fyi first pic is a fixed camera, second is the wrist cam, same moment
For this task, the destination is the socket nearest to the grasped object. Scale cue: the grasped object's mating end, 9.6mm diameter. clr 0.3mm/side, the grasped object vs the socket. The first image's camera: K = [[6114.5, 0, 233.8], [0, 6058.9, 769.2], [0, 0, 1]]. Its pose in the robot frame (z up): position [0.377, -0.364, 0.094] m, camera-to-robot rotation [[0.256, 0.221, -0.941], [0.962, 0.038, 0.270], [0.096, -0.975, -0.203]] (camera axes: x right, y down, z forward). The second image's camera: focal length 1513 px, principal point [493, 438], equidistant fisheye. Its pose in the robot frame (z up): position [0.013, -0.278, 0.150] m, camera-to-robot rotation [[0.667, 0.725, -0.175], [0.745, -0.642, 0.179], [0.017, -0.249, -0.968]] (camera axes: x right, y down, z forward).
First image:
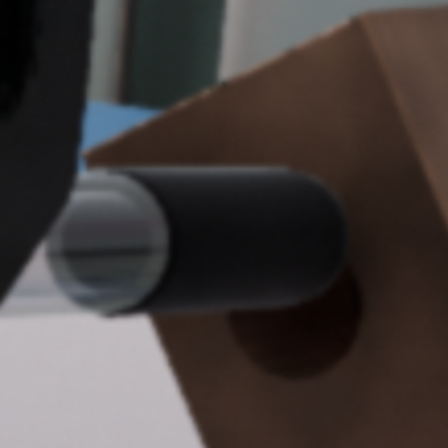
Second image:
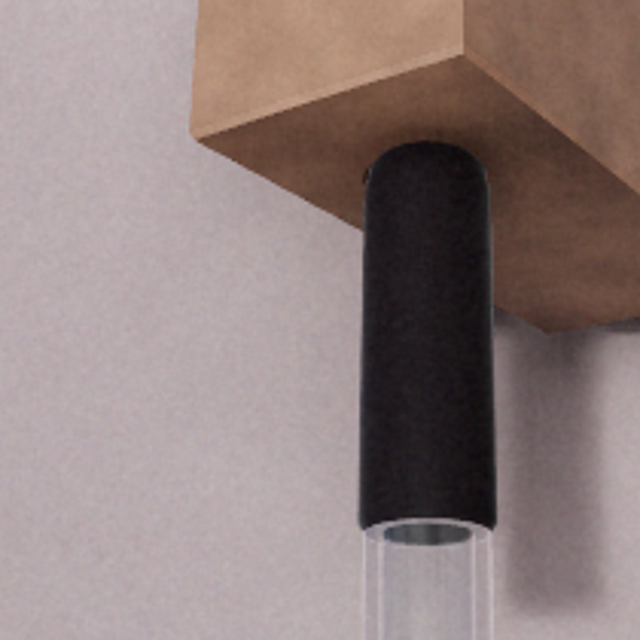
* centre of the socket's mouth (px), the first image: [293, 306]
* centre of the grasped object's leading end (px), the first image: [295, 236]
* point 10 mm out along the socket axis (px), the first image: [230, 316]
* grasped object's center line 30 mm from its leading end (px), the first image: [97, 242]
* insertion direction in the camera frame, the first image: [0.43, -0.14, 0.89]
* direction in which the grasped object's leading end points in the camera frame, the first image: [0.43, -0.09, 0.90]
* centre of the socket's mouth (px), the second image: [427, 179]
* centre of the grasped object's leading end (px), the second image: [427, 165]
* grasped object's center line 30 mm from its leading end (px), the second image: [427, 552]
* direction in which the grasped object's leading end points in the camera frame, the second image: [-0.01, -0.95, 0.30]
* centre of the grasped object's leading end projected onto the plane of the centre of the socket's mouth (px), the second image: [427, 152]
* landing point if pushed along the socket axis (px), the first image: [302, 235]
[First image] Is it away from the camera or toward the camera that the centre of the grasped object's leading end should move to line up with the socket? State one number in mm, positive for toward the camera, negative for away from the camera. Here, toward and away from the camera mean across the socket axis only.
-2
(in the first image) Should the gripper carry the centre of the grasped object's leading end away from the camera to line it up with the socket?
yes
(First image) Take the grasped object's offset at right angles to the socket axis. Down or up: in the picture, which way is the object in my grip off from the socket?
up
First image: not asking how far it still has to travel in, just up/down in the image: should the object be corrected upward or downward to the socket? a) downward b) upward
a
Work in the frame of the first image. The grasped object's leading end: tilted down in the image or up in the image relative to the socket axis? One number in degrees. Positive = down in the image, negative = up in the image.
3.0
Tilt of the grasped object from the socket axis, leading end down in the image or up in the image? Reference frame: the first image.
down
